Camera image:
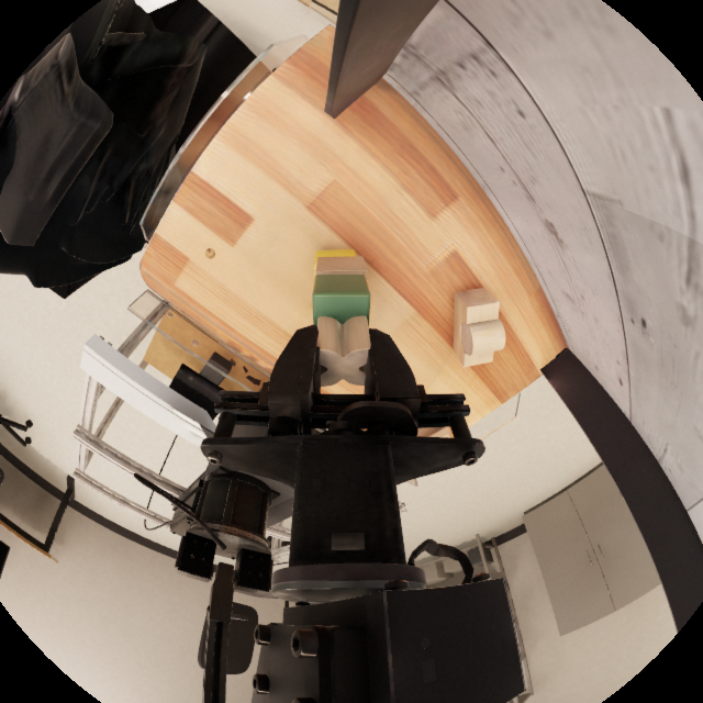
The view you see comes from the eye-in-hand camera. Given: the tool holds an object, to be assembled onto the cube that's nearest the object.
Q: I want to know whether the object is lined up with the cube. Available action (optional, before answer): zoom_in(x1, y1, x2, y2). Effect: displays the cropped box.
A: zoom_in(270, 270, 390, 390)
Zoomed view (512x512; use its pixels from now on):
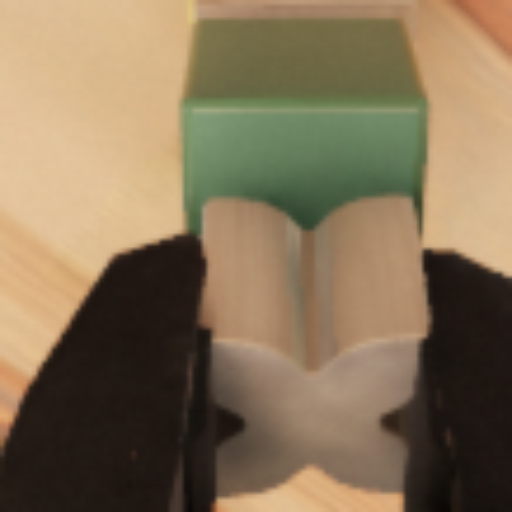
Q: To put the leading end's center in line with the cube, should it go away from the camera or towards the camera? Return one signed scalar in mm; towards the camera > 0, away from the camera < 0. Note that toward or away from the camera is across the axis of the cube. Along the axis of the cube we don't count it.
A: +7.2
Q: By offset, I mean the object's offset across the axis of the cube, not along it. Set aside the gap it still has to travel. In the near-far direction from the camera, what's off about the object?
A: It's too far from the camera.
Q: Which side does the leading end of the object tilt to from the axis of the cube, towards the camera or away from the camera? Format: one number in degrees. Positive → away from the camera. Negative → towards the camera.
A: -7.9
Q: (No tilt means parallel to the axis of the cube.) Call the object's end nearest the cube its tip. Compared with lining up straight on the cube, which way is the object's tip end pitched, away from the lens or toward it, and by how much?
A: Toward the lens, 7.9°
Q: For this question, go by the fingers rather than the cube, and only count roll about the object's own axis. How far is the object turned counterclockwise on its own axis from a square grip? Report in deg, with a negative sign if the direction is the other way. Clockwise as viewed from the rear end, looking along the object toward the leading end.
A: +2.1
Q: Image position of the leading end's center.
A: (306, 275)
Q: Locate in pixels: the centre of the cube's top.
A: (304, 212)
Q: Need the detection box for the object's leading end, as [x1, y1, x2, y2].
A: [198, 192, 414, 351]
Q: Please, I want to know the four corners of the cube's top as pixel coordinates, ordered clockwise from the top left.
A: (177, 101), (432, 100), (418, 313), (188, 316)
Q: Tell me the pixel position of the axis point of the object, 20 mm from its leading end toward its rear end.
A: (310, 394)
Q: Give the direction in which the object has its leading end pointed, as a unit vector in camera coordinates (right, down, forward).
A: [-0.04, -0.68, 0.73]
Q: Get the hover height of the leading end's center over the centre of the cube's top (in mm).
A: 2.5 mm
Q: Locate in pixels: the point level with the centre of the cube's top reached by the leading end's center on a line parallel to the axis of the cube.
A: (306, 264)
